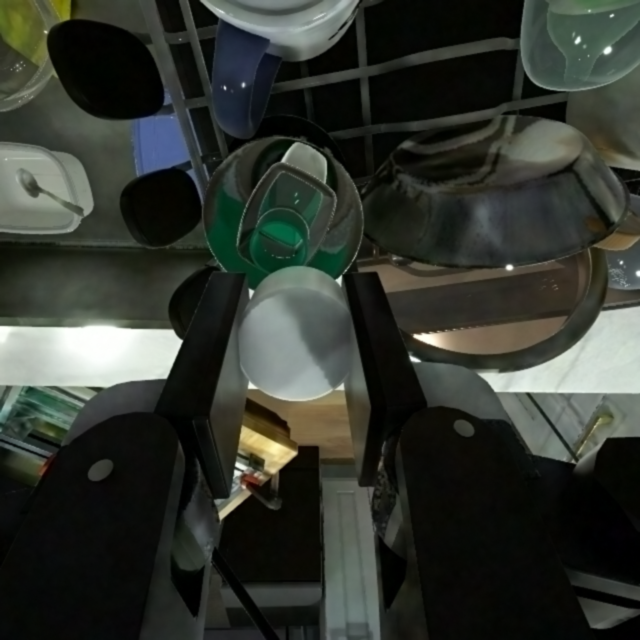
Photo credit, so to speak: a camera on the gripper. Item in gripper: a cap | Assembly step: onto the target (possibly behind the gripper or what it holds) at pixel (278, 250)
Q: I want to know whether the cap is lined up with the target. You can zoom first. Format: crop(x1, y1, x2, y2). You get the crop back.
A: crop(180, 140, 420, 380)
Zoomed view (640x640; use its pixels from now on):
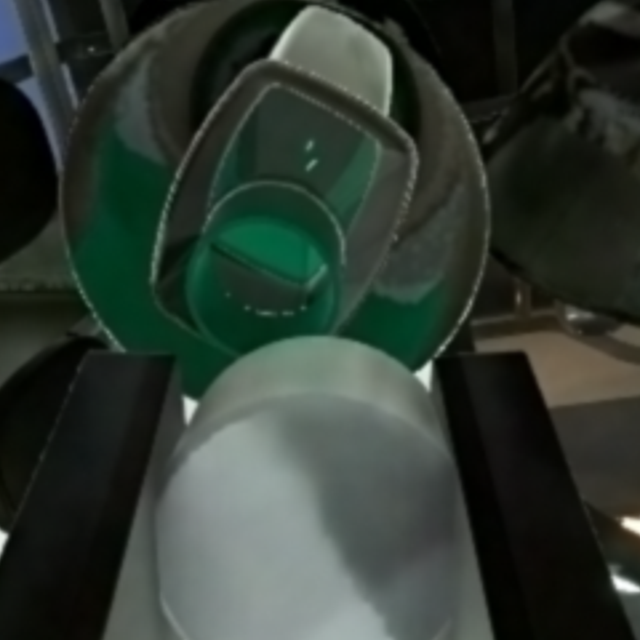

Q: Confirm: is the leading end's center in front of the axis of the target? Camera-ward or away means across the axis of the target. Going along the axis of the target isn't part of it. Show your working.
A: Leading end at (319, 468), target at (262, 293)
Gap along the axis ≈ 46.5 mm
Pushed straight on, it lands at (330, 283)
Its miss has a component of 21.6 px toward the viewer
Scale that way ≈ 7.32 px/mm
Offset = 21.6 / 7.32 = 3.0 mm
Answer: Yes

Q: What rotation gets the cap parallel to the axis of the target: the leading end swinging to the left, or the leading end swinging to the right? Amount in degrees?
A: Left, 1 deg

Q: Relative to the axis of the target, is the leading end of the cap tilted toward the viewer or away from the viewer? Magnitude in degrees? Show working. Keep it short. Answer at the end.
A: Leading end at (319, 468)
10 mm back along its center line: (315, 512)
If it were straight, that would be at (314, 534)
The difference has a component of 20.6 px toward the viewer
At about 10.69 px/mm, that's 20.6 / 10.69 = 1.9 mm
Its tail end leans asin(1.9 / 10) = 11° that way, so its leading end points away from the viewer
Answer: Away, 11 deg

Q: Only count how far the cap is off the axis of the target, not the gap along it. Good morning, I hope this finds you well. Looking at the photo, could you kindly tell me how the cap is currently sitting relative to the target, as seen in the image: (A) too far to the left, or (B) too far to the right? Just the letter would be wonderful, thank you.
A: B

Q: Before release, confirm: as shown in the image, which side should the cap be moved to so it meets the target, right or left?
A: Left

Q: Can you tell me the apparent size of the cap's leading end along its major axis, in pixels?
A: 269 px

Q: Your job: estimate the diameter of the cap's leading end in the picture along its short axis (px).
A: 251 px

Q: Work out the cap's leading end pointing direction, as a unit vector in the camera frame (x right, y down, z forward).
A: [-0.03, -0.35, 0.94]

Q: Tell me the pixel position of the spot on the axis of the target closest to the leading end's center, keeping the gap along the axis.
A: (218, 481)
